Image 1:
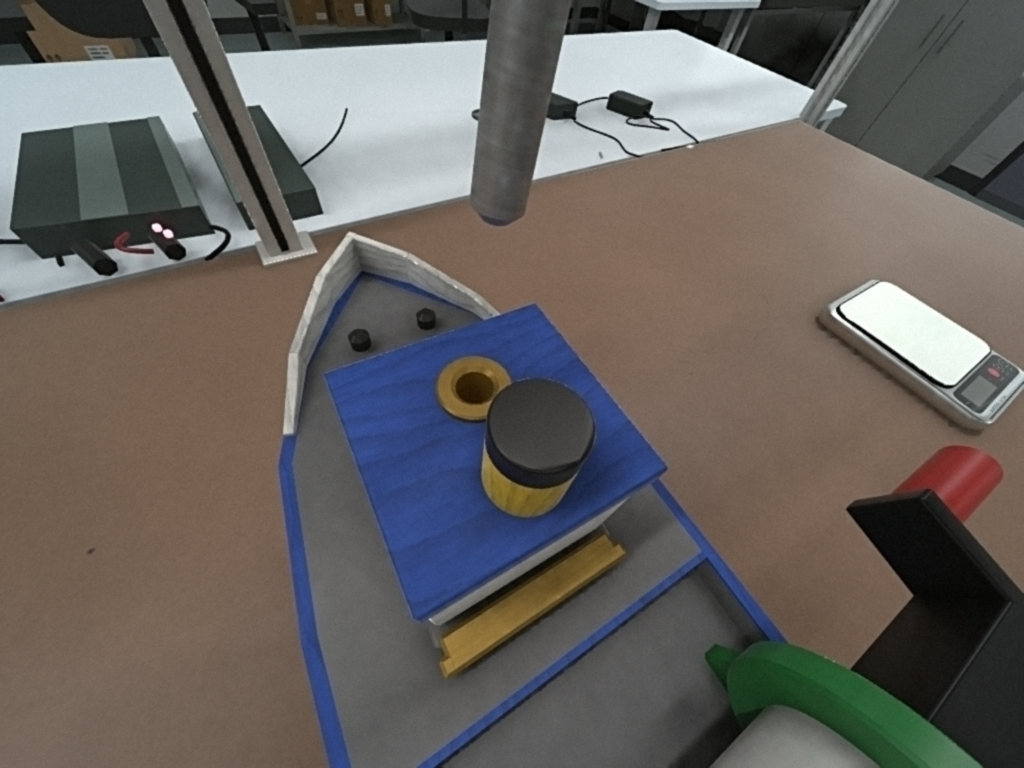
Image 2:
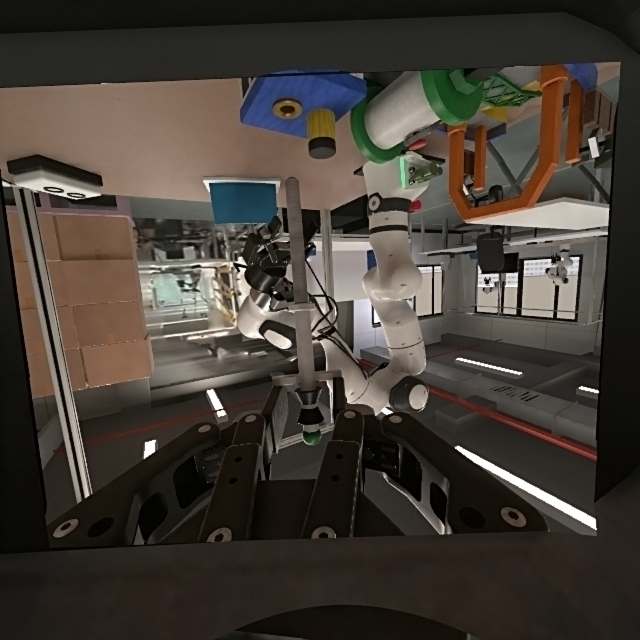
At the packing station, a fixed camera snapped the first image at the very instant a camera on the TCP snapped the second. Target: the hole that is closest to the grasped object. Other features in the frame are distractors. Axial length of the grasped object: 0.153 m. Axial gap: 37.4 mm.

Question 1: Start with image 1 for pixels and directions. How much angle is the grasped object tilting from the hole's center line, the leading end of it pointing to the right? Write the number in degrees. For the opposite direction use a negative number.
-5
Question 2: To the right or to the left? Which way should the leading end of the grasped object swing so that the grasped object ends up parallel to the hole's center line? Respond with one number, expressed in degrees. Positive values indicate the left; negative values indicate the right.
-5
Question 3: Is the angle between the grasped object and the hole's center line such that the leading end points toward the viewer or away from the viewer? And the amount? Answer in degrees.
7 degrees toward
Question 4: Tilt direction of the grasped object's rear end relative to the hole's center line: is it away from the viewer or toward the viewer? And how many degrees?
7 degrees away
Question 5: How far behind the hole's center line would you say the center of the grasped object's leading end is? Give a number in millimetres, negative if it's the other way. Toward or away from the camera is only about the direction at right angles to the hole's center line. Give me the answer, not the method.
+3.6
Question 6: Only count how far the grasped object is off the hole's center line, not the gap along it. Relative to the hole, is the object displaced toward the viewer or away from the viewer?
Away from the viewer
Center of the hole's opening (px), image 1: (474, 384)
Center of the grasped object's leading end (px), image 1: (495, 218)
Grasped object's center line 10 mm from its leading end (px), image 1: (508, 141)
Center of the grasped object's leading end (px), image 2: (291, 178)
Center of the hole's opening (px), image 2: (287, 111)
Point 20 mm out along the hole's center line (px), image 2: (290, 149)
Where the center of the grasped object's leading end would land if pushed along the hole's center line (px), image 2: (286, 106)
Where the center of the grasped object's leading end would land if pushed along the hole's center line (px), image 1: (484, 372)
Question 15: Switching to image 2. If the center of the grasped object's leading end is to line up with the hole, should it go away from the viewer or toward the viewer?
Away
